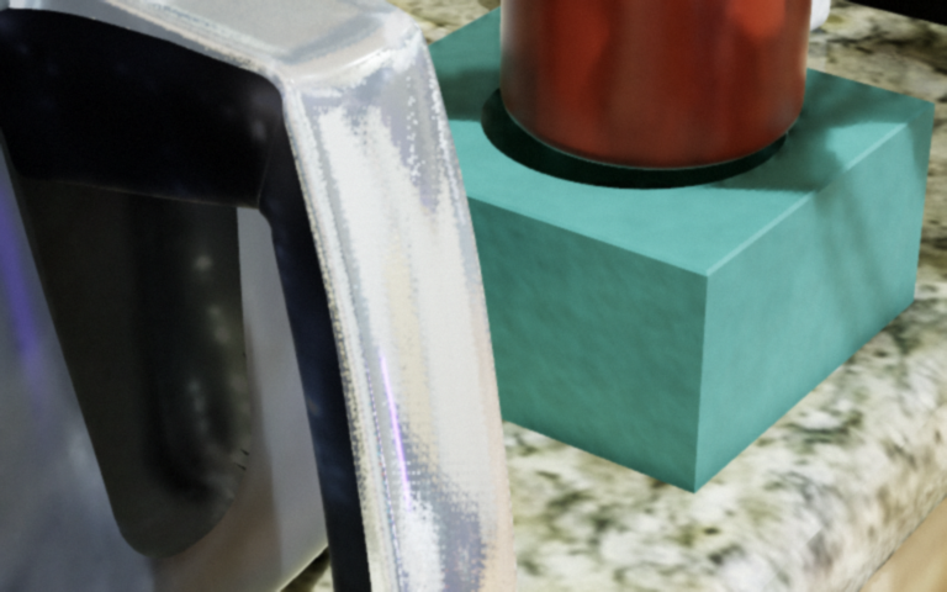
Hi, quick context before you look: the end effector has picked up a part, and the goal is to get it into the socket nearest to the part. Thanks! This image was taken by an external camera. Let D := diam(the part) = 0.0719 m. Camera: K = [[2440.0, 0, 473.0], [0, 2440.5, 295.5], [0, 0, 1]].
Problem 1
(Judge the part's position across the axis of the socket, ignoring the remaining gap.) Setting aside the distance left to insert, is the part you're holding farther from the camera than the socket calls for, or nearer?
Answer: Farther
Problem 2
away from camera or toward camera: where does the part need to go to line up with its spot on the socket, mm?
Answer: toward camera, 5 mm
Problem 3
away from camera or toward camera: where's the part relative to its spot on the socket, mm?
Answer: away from camera, 5 mm
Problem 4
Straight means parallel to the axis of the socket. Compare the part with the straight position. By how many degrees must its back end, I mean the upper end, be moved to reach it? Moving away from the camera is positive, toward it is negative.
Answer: +2°
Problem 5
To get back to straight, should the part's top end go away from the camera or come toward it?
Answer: Away
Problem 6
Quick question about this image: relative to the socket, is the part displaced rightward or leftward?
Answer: It's displaced rightward.
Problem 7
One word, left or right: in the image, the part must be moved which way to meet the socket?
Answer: left
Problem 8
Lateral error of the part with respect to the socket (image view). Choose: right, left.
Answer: Right
